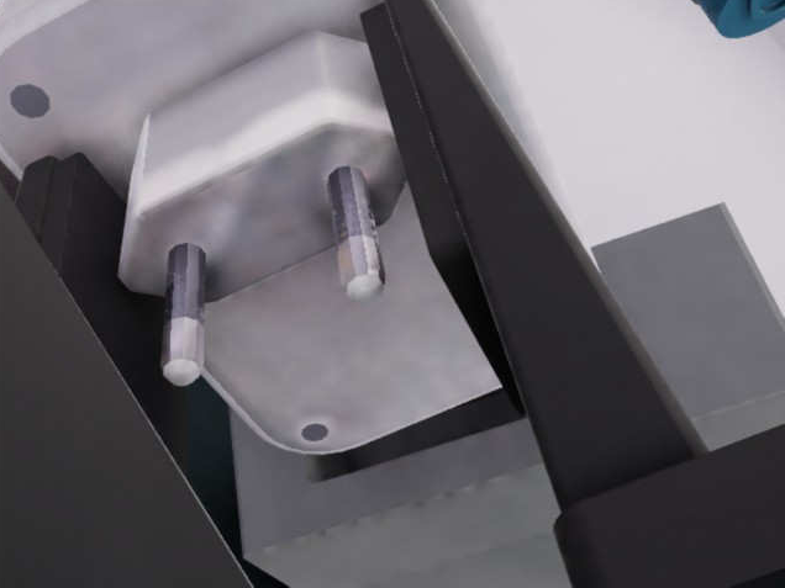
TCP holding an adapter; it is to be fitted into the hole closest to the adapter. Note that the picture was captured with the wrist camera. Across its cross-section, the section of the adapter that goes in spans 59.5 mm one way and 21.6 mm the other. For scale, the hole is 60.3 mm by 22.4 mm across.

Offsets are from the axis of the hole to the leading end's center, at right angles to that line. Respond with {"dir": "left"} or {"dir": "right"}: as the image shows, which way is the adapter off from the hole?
{"dir": "right"}
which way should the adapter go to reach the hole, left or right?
left
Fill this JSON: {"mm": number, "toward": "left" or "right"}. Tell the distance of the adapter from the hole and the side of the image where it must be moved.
{"mm": 11, "toward": "left"}
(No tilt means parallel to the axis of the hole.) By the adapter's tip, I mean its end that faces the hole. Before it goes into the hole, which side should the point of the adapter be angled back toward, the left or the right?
It should be angled back toward the left.
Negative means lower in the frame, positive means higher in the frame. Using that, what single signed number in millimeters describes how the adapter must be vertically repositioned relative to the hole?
+11 mm
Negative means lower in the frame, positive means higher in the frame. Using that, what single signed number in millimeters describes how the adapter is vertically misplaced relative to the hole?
-11 mm
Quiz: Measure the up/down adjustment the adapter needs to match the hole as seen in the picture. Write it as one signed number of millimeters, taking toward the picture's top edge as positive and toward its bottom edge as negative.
+11 mm
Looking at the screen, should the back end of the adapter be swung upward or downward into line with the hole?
downward
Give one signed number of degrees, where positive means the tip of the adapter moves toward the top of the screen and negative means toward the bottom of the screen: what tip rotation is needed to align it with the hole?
12
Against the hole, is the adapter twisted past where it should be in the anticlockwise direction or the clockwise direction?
anticlockwise
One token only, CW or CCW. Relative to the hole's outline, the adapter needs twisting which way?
CW
